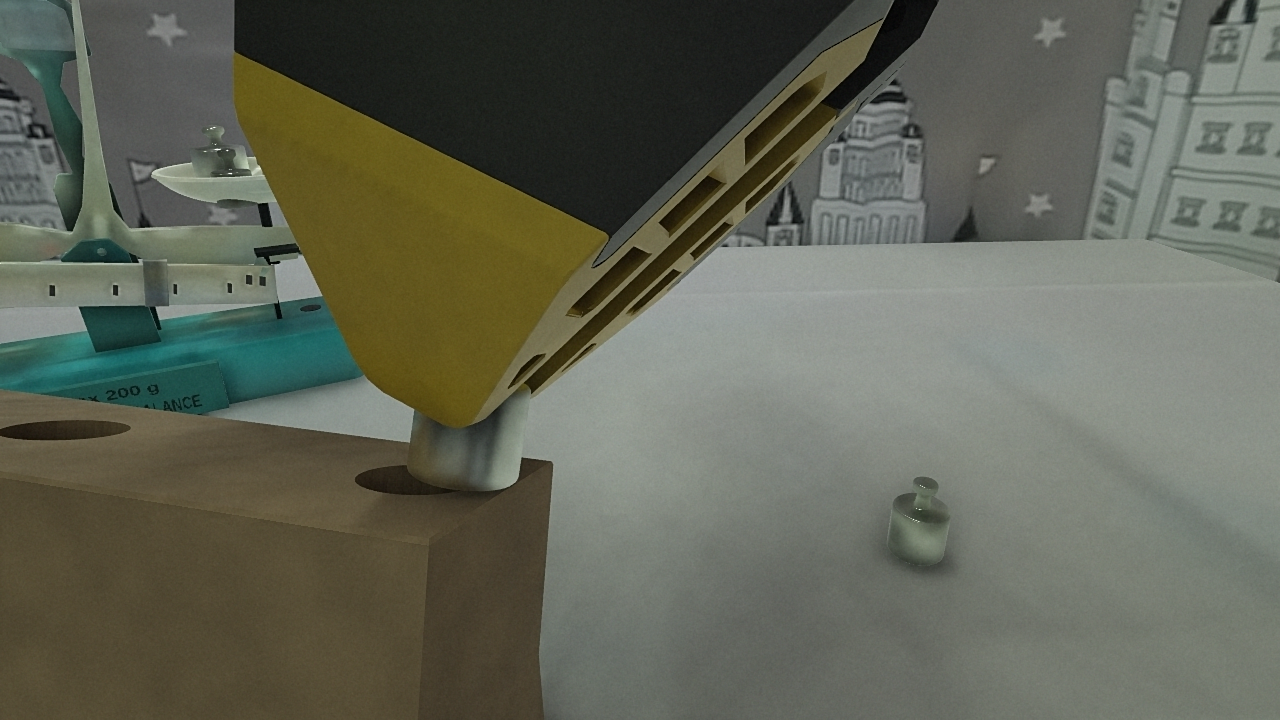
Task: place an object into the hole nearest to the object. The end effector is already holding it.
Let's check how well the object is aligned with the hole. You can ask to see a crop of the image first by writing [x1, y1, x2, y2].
[240, 300, 640, 700]
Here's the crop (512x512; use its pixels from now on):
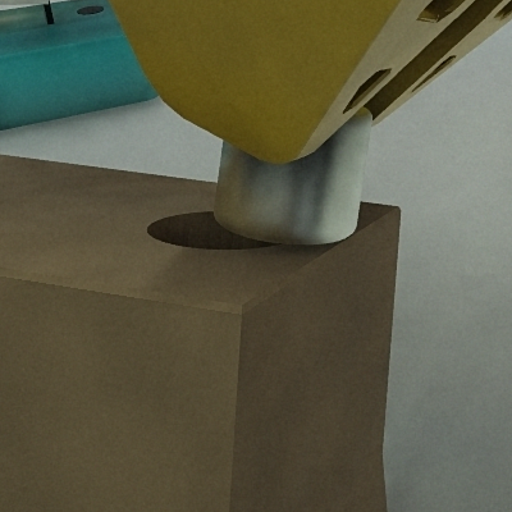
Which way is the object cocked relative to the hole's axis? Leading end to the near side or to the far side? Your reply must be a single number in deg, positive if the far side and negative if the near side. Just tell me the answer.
2
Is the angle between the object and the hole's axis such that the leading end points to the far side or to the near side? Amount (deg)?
far side, 2°
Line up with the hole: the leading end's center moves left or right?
left
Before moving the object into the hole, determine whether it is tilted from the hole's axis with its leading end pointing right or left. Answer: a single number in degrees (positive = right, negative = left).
-4
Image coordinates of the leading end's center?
[285, 224]
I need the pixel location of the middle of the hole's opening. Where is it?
[226, 229]
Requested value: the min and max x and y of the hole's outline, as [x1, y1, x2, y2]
[146, 211, 302, 249]
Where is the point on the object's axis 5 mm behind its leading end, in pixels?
[292, 178]
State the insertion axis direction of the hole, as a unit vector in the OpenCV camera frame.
[-0.09, 0.99, 0.08]
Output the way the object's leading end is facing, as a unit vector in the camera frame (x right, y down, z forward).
[-0.16, 0.98, 0.10]
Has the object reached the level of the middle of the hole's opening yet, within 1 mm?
yes
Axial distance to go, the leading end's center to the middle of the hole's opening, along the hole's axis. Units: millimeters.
0.7 mm
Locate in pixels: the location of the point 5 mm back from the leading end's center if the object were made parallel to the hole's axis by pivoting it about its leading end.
[288, 177]
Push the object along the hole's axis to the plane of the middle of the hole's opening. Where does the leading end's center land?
[285, 231]
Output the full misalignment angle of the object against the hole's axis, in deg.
5°
